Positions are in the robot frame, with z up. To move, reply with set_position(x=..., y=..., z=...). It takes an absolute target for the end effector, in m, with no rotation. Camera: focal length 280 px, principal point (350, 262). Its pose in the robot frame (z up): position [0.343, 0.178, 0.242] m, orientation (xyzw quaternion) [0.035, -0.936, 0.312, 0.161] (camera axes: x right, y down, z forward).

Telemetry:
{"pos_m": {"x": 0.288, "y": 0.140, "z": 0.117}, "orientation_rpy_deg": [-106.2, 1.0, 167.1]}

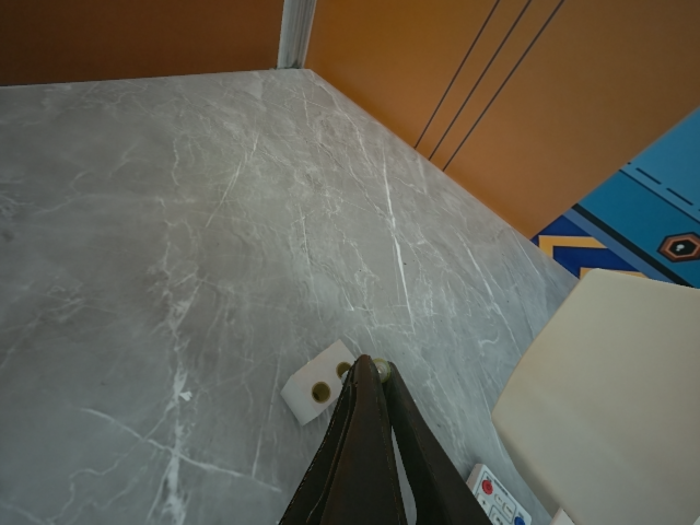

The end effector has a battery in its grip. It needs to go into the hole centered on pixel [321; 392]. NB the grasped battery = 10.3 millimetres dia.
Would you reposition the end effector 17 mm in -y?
set_position(x=0.288, y=0.123, z=0.117)
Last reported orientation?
[-106.2, 1.0, 167.1]
